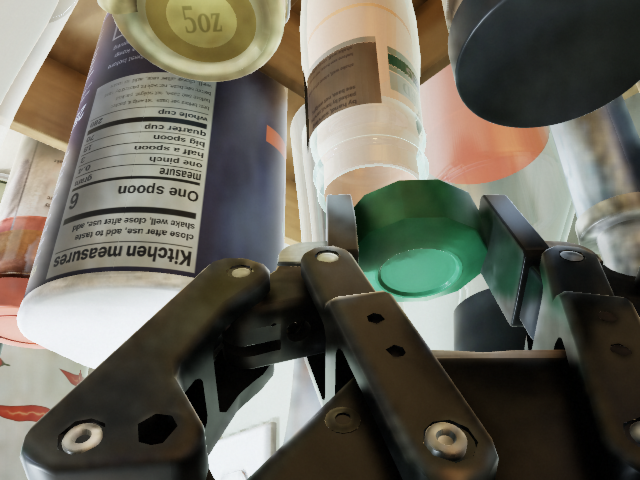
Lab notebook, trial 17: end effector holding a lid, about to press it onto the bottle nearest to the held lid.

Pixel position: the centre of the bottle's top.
(372, 197)
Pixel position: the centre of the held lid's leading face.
(410, 227)
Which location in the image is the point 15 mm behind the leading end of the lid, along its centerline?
(417, 266)
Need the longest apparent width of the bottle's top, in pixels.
111 px
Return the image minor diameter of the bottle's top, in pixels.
63 px
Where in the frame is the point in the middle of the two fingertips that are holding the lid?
(412, 224)
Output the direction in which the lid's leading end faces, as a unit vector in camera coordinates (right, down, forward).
[-0.02, -0.77, 0.64]
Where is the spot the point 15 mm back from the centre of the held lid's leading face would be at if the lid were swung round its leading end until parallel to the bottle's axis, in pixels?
(415, 271)
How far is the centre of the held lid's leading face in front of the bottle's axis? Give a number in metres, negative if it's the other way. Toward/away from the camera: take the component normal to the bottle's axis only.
0.000
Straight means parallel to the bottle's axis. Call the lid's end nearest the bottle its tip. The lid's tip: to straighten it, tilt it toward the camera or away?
Toward, by 9°.
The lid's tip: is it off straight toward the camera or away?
Away, by 9°.
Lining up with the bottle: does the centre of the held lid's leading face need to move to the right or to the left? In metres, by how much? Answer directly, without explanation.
Left, 0.011 m
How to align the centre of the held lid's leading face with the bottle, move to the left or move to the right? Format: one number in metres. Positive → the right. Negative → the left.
-0.011
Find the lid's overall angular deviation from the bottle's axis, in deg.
9 degrees
